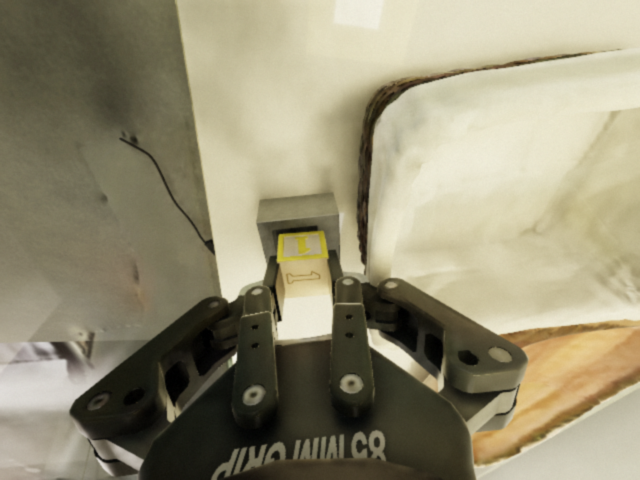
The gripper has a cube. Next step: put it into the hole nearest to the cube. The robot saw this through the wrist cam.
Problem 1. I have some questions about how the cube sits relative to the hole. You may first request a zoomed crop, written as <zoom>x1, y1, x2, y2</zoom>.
<zoom>250, 200, 350, 300</zoom>
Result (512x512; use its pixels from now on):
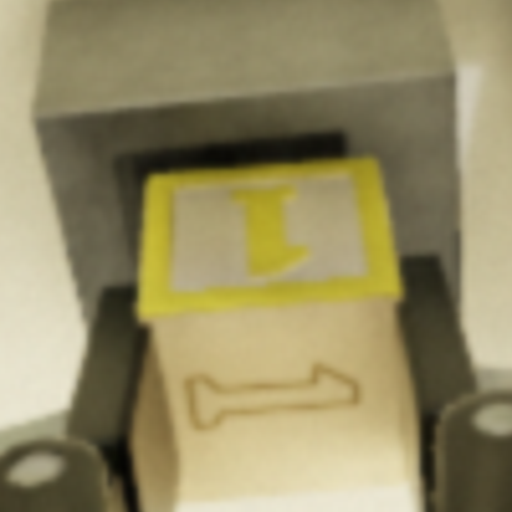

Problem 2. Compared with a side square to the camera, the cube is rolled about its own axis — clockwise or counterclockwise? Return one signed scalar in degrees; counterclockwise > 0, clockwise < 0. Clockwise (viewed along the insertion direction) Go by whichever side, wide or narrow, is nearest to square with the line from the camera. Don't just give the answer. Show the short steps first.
Across its leading end, its midline runs from (158, 267) to (381, 249)
Square to the camera, that would run from (158, 263) to (381, 253)
So it's rolled about 2° counterclockwise
Answer: 2

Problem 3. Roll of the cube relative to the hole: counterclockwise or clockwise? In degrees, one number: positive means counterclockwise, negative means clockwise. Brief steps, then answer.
Across its leading end, its midline runs from (158, 267) to (381, 249)
Matched to the hole, that would run from (159, 269) to (381, 246)
So it's rolled about 2° clockwise
Answer: -2

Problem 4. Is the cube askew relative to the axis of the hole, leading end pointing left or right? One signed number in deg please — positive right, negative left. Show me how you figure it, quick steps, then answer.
Leading end at (270, 258)
30 mm back along its center line: (276, 407)
If it were straight, that would be at (282, 420)
The difference has a component of 4.5 px left
At about 8.49 px/mm, that's 4.5 / 8.49 = 0.5 mm
Its tail end leans asin(0.5 / 30) = 1° that way, so its leading end points right
Answer: 1

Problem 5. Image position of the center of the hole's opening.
(243, 236)

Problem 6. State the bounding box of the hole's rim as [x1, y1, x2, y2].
[109, 129, 364, 333]

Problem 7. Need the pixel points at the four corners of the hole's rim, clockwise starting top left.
(109, 154), (349, 129), (364, 309), (147, 333)

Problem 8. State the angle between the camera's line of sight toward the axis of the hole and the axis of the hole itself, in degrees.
39

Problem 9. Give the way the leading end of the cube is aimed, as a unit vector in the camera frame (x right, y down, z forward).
[-0.08, -0.55, 0.83]

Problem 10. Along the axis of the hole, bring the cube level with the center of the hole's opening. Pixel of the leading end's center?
(269, 244)

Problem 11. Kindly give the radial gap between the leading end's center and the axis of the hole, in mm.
3.9
